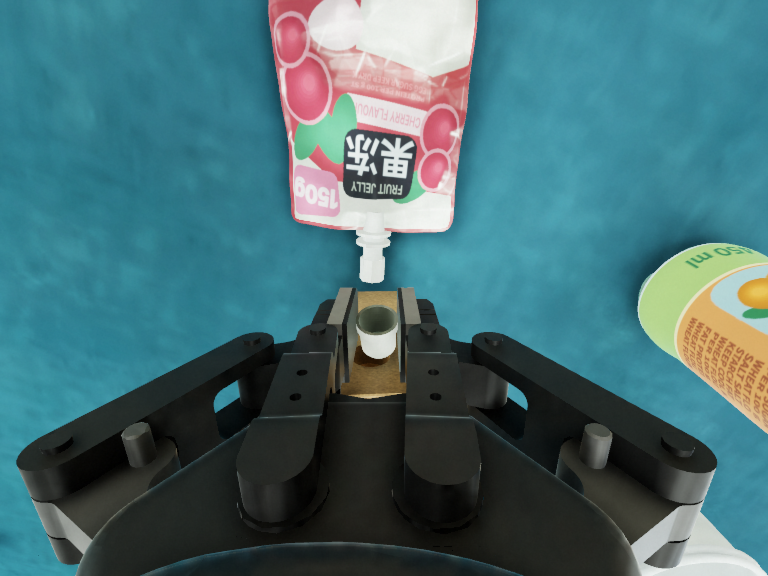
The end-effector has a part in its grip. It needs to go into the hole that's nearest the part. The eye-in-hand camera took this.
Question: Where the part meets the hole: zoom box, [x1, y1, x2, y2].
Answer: [330, 290, 430, 390]
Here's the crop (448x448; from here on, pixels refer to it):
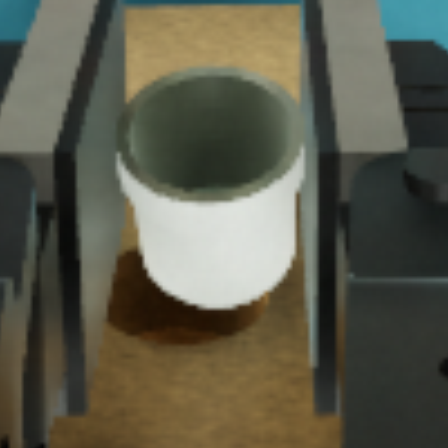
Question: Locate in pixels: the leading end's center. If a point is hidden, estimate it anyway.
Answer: (219, 257)
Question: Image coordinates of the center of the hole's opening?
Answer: (180, 291)
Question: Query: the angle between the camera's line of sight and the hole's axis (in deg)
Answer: 56
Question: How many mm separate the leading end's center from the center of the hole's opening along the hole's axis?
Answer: 1.9 mm
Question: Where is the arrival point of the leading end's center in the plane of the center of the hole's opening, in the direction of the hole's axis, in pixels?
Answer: (219, 274)
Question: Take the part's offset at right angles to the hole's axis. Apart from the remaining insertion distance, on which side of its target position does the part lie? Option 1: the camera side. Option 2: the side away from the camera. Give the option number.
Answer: 2
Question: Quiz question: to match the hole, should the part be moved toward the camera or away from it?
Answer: Toward it
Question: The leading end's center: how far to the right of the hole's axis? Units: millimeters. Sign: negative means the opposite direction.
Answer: 3.6
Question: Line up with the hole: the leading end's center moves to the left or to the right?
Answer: Left
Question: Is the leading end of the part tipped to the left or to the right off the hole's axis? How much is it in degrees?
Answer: 4° right
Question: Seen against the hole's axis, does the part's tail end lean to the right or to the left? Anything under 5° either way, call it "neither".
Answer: neither
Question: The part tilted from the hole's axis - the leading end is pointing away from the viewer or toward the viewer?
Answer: Away
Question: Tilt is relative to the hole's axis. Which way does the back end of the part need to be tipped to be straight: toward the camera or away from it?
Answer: The back end needs to be tipped away from the camera.
